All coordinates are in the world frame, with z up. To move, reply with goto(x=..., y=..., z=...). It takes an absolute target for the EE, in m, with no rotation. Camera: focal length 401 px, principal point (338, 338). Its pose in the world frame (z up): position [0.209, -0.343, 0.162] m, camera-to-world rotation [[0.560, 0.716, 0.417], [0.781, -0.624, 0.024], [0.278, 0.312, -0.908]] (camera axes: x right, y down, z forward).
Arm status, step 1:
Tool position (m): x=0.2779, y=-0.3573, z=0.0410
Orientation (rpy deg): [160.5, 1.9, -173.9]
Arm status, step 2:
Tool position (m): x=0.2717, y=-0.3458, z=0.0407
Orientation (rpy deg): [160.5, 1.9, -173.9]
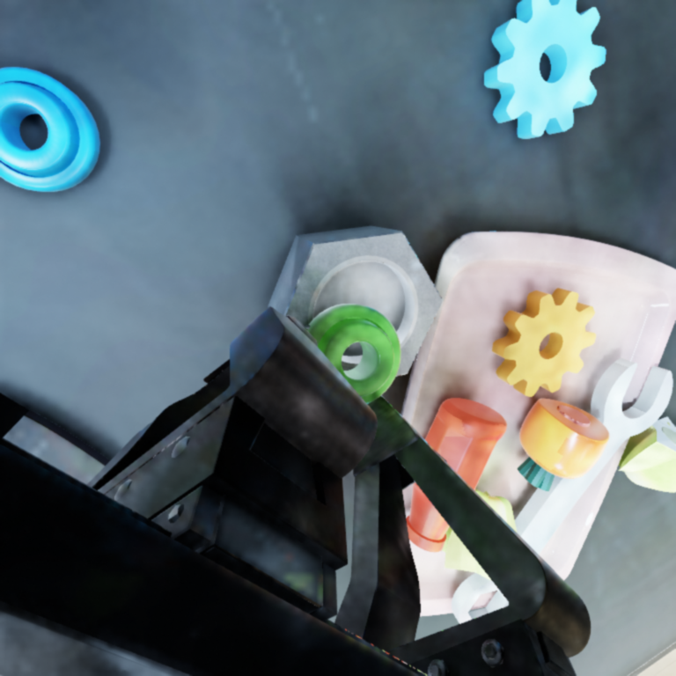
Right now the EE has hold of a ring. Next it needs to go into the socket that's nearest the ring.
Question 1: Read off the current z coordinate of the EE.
0.0407 m
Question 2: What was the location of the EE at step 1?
x=0.2779, y=-0.3573, z=0.0410
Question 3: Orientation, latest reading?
[160.5, 1.9, -173.9]
